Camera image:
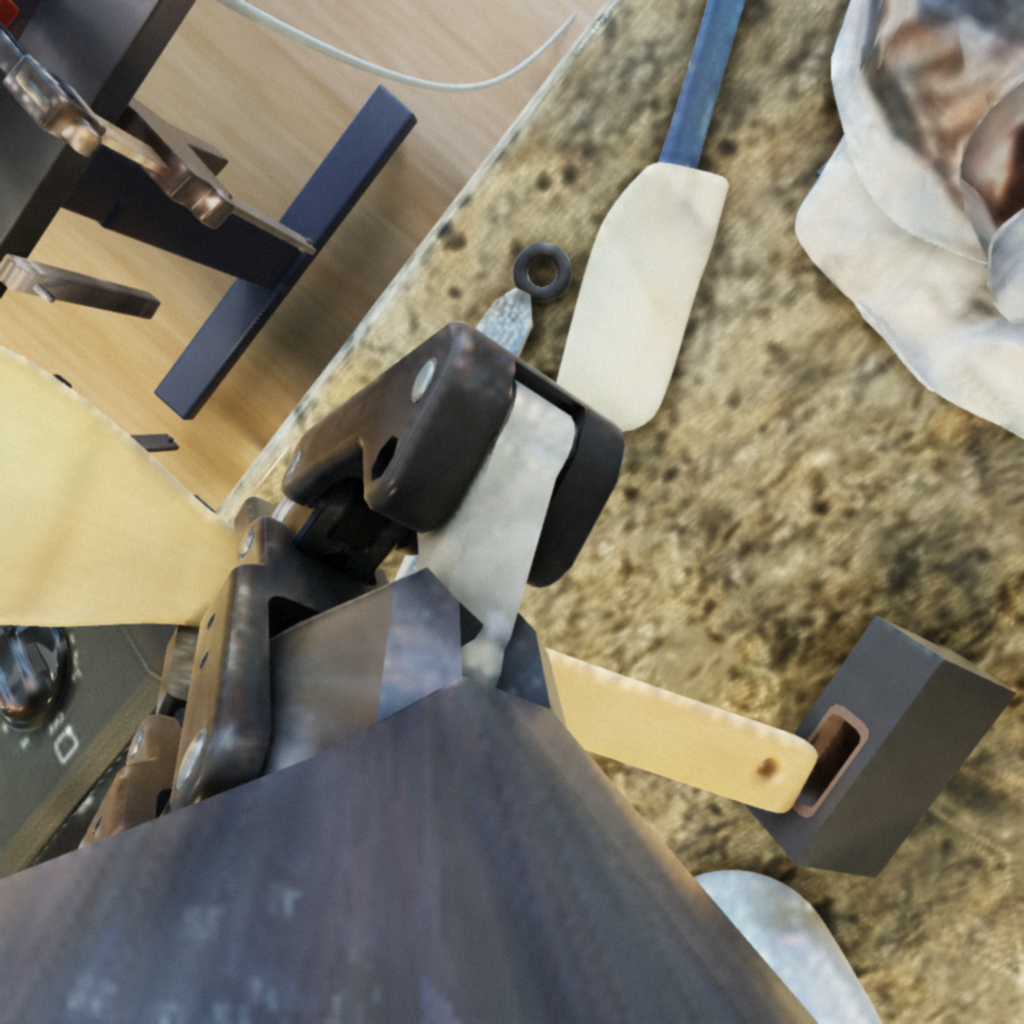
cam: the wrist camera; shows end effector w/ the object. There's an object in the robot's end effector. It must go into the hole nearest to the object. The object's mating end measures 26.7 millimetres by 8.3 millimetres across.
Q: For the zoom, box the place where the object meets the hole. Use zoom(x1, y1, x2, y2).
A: zoom(540, 654, 910, 1024)
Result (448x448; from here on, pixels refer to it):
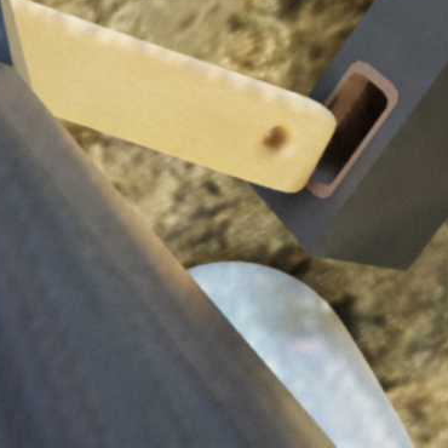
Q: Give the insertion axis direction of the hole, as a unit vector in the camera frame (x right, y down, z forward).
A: [0.81, 0.34, 0.47]
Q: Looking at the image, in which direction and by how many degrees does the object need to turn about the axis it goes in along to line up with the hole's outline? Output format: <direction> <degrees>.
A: clockwise 7
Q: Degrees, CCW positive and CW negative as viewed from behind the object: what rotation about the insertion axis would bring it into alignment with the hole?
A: -7°
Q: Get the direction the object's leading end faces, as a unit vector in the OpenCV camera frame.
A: [0.85, 0.38, 0.37]
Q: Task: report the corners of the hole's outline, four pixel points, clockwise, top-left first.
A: x=354, y=67, x=392, y=99, x=326, y=191, x=293, y=155
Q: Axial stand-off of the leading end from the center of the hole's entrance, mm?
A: 2.2 mm
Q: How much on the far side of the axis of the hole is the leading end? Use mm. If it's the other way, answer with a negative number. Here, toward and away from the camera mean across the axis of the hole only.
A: 6.0
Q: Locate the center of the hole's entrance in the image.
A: x=340, y=128
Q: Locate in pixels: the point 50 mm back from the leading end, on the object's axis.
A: x=181, y=105
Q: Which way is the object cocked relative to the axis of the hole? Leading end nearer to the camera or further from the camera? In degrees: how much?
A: Nearer, 6°
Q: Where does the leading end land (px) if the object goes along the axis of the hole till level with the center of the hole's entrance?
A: x=317, y=151
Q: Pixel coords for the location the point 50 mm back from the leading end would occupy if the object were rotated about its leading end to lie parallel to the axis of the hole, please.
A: x=192, y=119
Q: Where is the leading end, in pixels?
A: x=313, y=150
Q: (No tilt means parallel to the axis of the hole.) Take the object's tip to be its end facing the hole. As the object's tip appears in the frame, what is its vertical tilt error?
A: Tip tilted down
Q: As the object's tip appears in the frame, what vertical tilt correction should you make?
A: Tip tilted up
